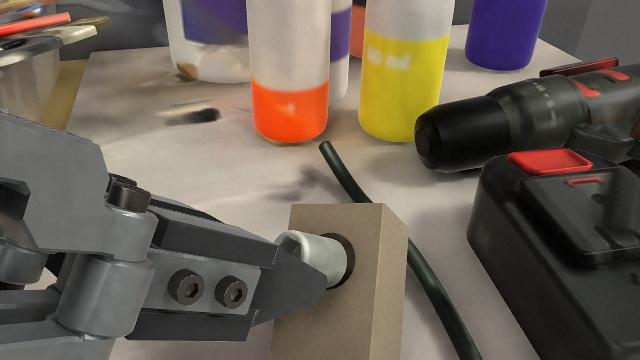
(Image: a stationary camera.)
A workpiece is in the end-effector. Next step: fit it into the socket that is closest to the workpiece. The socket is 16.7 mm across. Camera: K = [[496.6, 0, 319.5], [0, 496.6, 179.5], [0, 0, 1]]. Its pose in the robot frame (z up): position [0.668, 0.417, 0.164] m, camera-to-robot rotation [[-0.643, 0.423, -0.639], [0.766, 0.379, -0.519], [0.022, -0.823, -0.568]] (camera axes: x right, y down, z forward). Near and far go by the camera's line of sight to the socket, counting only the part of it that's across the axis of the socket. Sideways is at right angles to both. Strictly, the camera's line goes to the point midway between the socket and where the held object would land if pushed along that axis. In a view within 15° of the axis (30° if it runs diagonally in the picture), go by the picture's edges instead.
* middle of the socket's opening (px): [328, 260]
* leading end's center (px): [328, 262]
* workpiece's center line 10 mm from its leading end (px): [306, 259]
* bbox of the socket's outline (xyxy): [302, 232, 355, 289]
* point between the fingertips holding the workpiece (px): [307, 279]
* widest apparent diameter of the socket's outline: 58 px
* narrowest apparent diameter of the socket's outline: 52 px
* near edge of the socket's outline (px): [352, 273]
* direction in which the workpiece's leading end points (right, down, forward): [0.63, 0.23, 0.74]
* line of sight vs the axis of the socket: 26°
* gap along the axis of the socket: 2.3 mm
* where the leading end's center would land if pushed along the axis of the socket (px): [332, 264]
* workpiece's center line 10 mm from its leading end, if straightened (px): [314, 255]
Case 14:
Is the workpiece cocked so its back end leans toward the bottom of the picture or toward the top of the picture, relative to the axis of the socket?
down
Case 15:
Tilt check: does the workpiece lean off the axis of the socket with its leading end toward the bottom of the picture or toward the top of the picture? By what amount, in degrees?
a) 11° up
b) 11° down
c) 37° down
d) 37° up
a
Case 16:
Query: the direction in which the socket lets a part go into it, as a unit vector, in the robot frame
[-0.65, 0.00, -0.76]
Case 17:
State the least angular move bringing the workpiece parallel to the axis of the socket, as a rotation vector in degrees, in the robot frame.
[-8, -12, 7]
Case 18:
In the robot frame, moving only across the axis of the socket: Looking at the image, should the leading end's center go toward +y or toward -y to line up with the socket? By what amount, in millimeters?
-y, 1.7 mm
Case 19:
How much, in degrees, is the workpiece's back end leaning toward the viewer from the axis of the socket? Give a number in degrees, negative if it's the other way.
-11
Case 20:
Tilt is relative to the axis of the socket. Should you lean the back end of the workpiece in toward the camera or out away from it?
toward
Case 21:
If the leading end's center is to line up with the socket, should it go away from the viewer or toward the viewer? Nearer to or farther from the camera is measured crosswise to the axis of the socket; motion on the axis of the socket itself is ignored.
away
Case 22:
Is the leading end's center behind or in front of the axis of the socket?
in front
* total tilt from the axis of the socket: 16°
